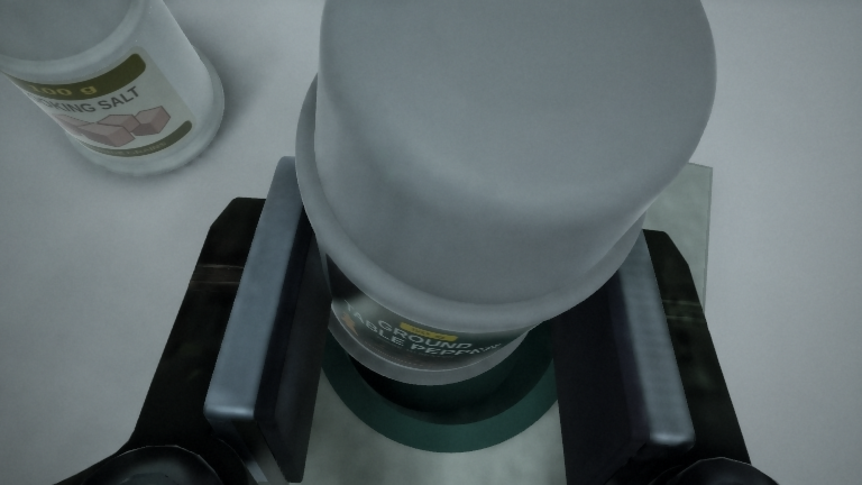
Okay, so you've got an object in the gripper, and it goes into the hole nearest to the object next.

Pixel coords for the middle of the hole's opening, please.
(452, 303)
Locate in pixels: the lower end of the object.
(429, 266)
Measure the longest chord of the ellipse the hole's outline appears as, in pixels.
232
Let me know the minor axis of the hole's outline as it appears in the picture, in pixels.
225
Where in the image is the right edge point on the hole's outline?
(563, 305)
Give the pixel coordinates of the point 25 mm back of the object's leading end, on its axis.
(446, 223)
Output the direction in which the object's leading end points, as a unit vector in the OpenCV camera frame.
[-0.11, 0.30, 0.95]
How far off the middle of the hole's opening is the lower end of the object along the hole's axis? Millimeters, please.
Hard to tell when looking along the axis: about 4 to 17 mm. A look from the side would help.
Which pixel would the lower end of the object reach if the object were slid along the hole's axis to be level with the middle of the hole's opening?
(423, 273)
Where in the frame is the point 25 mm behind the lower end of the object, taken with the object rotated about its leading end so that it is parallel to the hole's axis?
(449, 237)
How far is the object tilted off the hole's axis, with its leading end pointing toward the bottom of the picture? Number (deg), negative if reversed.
+5
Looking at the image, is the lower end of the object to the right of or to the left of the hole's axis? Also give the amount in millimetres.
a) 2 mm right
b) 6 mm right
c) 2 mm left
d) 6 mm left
d
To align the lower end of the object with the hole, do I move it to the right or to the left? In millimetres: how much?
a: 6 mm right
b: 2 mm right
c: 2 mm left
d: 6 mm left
a
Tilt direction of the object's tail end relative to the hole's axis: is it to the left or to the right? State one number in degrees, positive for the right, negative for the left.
-1
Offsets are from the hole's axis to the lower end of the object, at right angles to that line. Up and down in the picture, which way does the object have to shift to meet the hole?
Down
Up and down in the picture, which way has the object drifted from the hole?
Up
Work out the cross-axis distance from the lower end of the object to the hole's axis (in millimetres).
9
